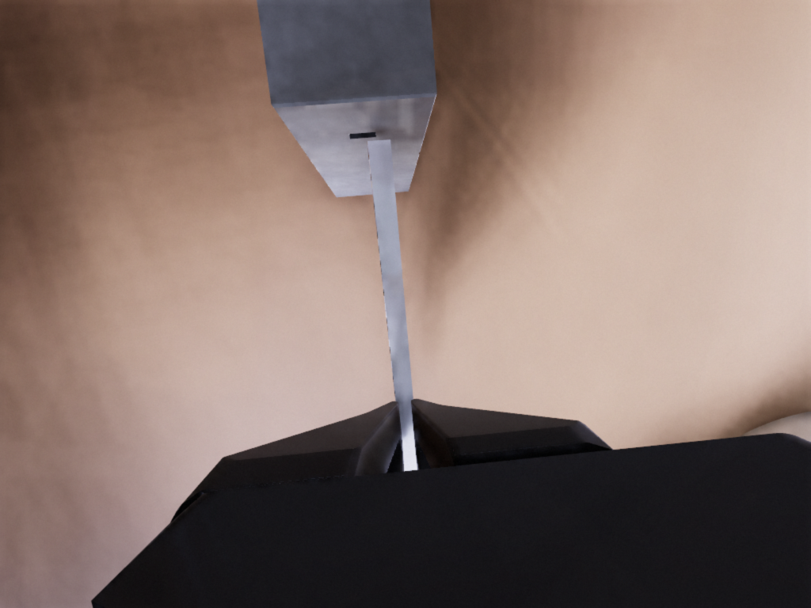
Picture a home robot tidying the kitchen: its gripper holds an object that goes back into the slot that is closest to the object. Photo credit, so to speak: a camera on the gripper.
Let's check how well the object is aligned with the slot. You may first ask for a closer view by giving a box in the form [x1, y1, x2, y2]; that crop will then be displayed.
[280, 90, 450, 260]
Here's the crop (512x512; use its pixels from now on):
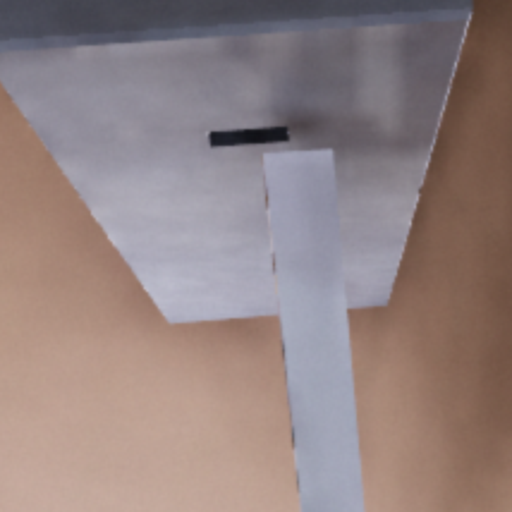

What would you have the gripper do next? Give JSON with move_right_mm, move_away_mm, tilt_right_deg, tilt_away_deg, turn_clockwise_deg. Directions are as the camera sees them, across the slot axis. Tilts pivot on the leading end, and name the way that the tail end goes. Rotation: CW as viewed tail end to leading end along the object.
{"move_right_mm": -4.1, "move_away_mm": 4.3, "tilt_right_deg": 0, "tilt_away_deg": -12, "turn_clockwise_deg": -6}
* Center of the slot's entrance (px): [248, 136]
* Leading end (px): [296, 153]
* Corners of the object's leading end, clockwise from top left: [262, 153], [332, 149], [329, 153], [261, 157]
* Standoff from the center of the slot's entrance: 3 mm
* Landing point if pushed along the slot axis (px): [292, 112]
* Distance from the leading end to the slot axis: 6 mm
